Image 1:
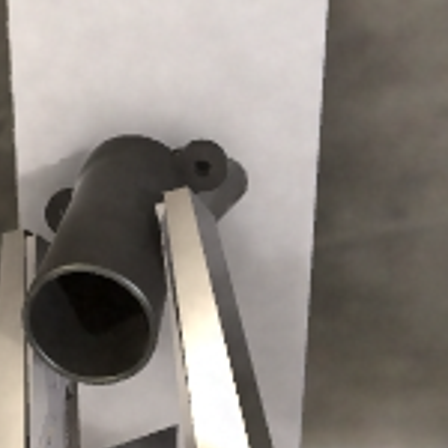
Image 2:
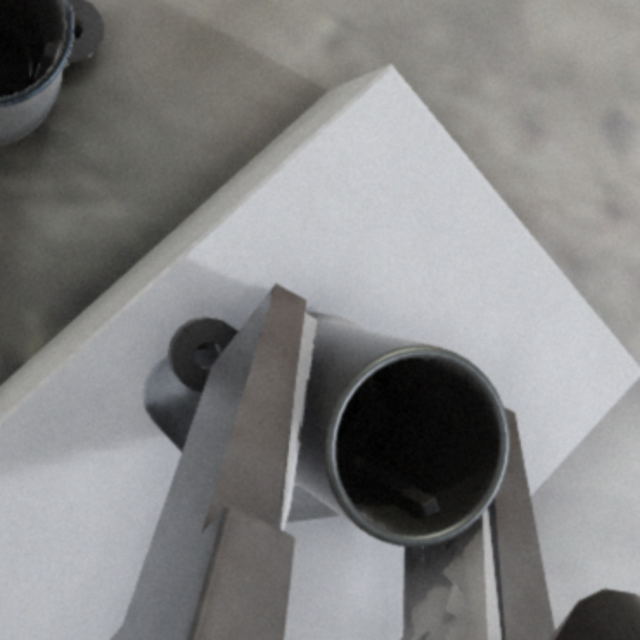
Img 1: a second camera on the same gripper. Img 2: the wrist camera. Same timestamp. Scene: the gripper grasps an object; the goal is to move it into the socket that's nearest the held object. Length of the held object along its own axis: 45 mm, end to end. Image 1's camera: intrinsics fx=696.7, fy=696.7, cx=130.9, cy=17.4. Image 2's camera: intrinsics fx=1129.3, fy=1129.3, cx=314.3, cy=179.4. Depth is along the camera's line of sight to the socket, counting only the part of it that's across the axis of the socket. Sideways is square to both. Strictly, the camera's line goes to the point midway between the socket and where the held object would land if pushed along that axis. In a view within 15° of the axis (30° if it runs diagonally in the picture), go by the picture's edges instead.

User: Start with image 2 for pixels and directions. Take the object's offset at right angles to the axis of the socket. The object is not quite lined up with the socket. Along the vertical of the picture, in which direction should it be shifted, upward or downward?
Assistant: Downward
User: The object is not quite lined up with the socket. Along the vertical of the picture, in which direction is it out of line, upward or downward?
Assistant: Upward
